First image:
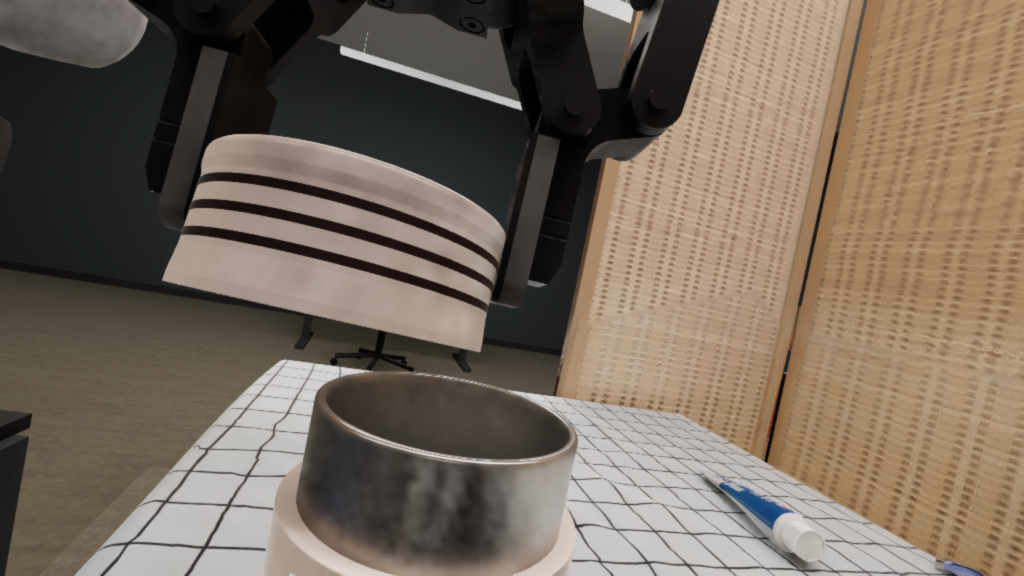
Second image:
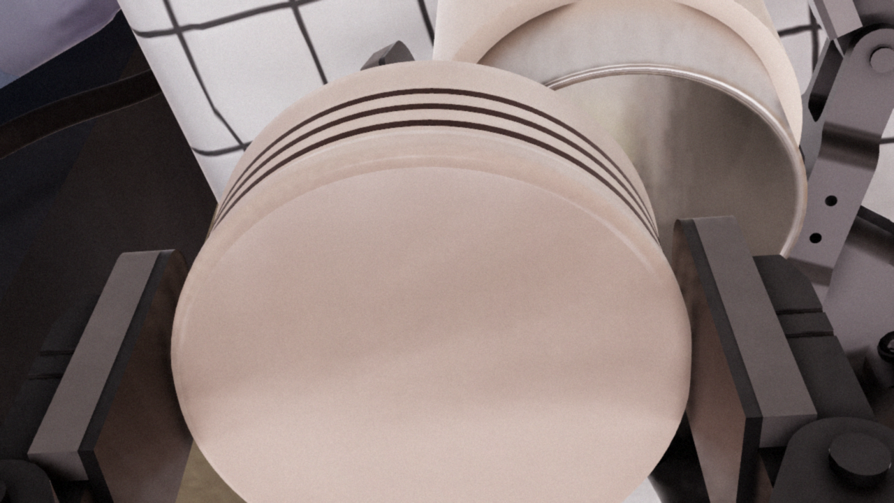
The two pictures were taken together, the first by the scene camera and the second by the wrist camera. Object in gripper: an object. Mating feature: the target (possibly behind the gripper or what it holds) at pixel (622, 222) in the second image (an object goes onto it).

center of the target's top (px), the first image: (451, 406)
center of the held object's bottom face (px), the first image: (337, 320)
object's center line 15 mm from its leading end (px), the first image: (355, 253)
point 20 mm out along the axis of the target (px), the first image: (470, 315)
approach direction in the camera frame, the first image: [-0.20, 0.98, 0.03]
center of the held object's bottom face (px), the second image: (435, 270)
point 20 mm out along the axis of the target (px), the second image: (636, 313)
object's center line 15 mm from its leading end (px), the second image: (433, 331)
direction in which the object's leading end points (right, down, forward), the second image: [0.01, -0.51, 0.86]
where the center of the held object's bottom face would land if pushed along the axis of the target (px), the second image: (439, 213)
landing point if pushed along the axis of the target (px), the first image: (325, 379)
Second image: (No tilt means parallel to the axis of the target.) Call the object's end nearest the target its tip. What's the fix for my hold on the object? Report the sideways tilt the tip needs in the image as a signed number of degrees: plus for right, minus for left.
2°
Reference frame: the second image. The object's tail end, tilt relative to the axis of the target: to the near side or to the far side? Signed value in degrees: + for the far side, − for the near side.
-10
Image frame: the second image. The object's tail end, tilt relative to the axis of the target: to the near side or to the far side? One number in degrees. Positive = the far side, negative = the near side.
-10
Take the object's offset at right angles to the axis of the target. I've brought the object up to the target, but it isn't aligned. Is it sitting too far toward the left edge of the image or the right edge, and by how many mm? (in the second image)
The left edge, 27.7 mm
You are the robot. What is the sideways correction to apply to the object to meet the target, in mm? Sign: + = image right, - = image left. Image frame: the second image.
+27.7 mm
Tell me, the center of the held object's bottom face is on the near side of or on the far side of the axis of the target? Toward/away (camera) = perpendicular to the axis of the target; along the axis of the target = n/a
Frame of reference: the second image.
near side
